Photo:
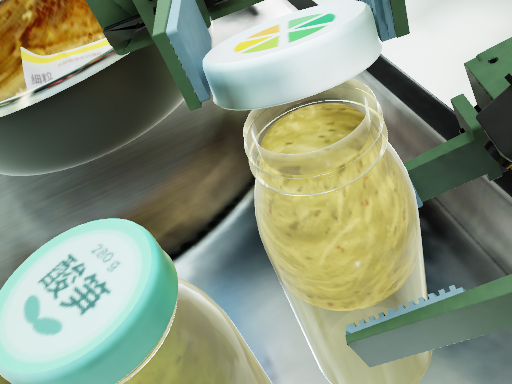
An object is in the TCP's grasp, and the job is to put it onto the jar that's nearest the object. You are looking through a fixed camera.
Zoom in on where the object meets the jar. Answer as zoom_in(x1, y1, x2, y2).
zoom_in(200, 0, 490, 290)
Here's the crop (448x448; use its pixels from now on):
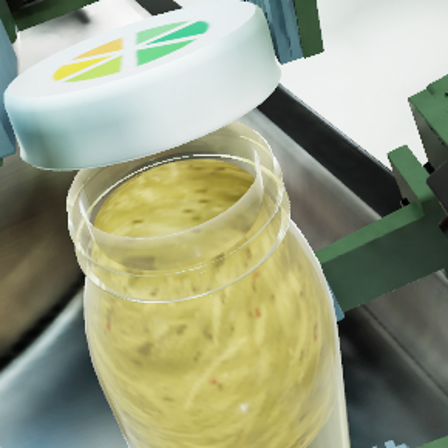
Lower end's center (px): (146, 112)
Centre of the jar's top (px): (164, 174)
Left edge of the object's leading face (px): (21, 152)
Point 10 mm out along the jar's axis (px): (153, 134)
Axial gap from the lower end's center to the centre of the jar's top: 15.7 mm
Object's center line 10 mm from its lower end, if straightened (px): (133, 66)
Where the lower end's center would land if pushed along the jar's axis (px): (165, 176)
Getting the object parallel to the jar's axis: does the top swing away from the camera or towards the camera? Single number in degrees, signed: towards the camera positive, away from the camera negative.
14
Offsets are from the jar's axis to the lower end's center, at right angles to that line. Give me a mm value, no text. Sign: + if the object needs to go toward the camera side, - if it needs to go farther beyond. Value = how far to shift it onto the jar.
-0.9
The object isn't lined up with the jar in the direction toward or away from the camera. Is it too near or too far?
Too near
